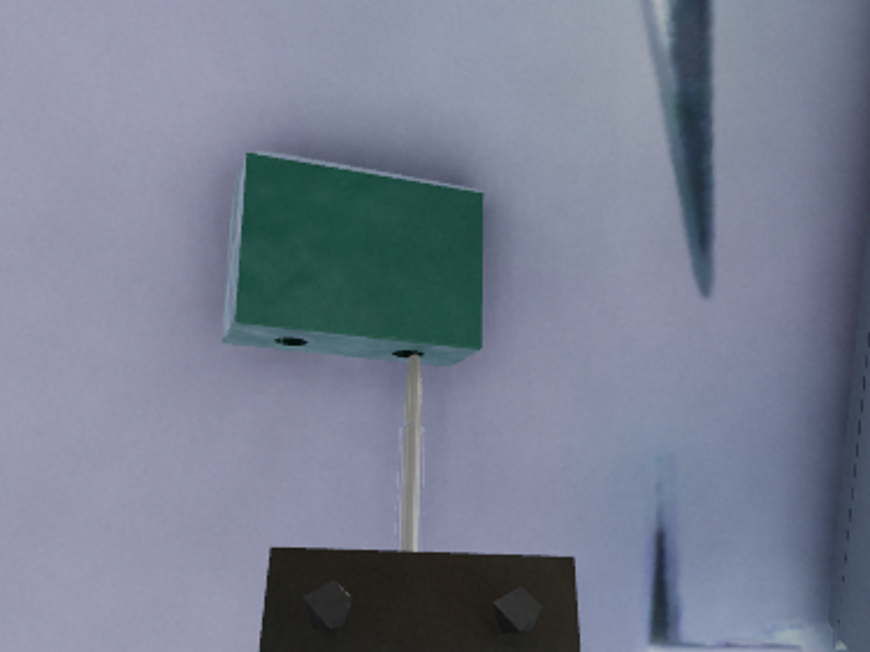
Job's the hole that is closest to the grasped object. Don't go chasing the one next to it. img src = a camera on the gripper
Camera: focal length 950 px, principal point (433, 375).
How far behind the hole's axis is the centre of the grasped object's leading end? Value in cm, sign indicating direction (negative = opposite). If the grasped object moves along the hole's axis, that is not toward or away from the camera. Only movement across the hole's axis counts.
-0.20

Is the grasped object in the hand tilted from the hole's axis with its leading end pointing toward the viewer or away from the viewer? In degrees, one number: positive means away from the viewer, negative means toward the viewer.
13

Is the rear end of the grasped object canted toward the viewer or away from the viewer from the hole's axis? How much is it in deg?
13° toward

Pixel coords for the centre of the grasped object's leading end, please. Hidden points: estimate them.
(414, 356)

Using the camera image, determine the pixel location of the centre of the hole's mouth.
(408, 354)

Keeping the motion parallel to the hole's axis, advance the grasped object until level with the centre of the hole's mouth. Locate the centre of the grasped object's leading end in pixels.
(414, 352)

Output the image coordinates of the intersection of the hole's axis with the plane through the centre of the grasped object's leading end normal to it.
(408, 358)

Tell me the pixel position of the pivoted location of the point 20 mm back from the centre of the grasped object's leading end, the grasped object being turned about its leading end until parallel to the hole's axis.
(411, 455)
